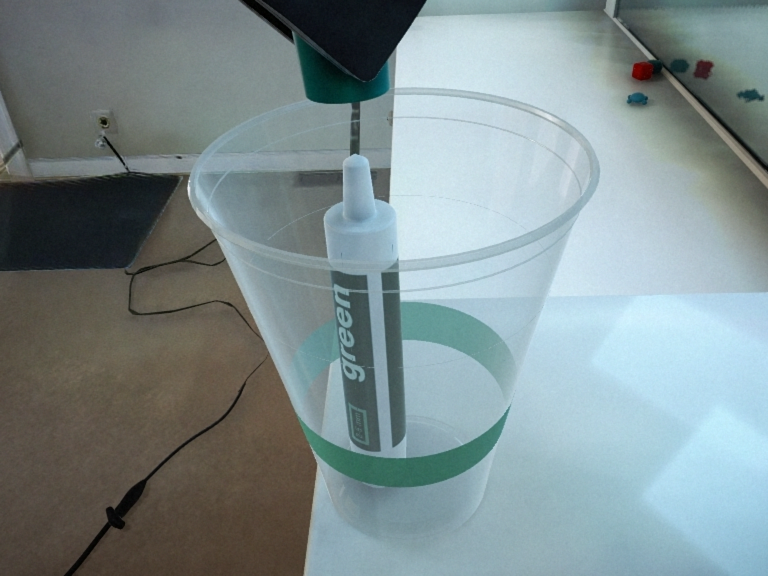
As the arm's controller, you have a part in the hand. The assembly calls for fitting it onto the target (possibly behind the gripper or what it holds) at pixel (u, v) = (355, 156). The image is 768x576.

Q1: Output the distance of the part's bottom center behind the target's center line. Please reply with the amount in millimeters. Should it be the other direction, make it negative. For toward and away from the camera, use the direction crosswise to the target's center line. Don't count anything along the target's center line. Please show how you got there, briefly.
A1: Bottom at (347, 93), target at (355, 156)
Gap along the axis ≈ 17.8 mm
Pushed straight on, it lands at (354, 171)
Its miss has a component of 15.0 px toward the viewer
Scale that way ≈ 1.86 px/mm
Offset = 15.0 / 1.86 = 8.1 mm
Final answer: -8.1
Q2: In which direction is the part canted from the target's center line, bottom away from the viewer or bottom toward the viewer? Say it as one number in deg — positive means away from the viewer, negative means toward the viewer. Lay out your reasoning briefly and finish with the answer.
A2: Bottom at (347, 93)
10 mm back along its center line: (341, 43)
If it were straight, that would be at (344, 44)
The difference has a component of 0.7 px away from the viewer
At about 1.41 px/mm, that's 0.7 / 1.41 = 0.5 mm
Its top leans asin(0.5 / 10) = 3° that way, so its bottom points toward the viewer
Final answer: -3
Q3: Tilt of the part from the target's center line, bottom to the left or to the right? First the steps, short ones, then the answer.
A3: Bottom at (347, 93)
10 mm back along its center line: (341, 43)
If it were straight, that would be at (344, 44)
The difference has a component of 3.0 px to the left
At about 5.0 px/mm, that's 3.0 / 5.0 = 0.6 mm
Its top leans asin(0.6 / 10) = 3° that way, so its bottom points to the right
Final answer: right
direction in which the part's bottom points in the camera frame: [0.11, 0.84, 0.53]
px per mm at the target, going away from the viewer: 1.8
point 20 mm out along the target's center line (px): (348, 70)
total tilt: 5°
